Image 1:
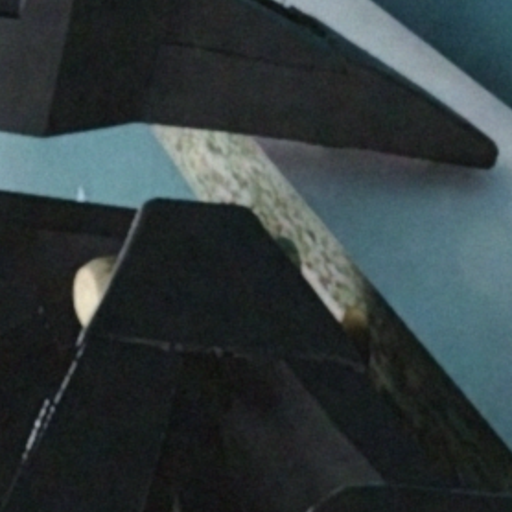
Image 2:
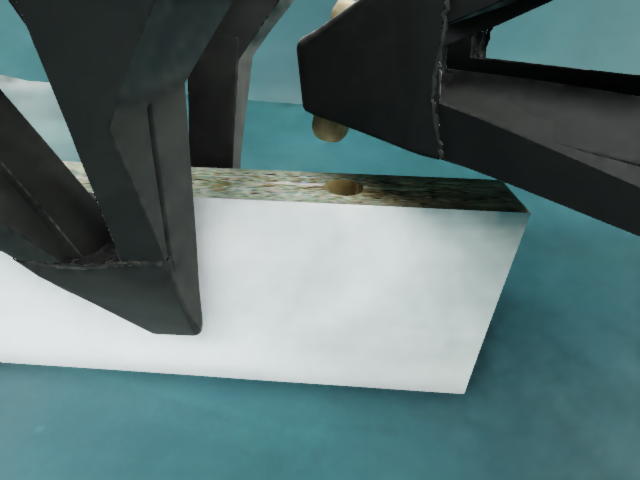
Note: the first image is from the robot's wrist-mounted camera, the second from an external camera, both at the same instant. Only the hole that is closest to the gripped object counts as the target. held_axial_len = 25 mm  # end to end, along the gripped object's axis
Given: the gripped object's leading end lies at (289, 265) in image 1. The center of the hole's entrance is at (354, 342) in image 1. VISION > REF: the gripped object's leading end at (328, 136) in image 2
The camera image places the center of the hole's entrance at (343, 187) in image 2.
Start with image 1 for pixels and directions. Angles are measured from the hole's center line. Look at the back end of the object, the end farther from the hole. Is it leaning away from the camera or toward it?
Toward it
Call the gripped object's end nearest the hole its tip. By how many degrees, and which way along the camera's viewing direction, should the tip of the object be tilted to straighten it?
6° toward the camera
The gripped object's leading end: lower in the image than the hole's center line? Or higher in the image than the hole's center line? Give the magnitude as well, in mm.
Higher, 8 mm
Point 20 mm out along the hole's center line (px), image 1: (187, 340)
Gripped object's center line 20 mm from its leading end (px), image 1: (126, 291)
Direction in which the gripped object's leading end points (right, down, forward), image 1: [0.86, -0.02, 0.51]
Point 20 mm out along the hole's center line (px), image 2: (349, 84)
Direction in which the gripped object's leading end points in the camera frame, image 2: [-0.18, 0.77, 0.61]
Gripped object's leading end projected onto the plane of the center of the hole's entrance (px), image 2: (327, 173)
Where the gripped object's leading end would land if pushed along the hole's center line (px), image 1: (355, 267)
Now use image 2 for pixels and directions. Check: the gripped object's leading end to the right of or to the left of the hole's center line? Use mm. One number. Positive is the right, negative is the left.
-4
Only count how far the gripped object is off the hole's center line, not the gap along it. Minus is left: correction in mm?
4 mm
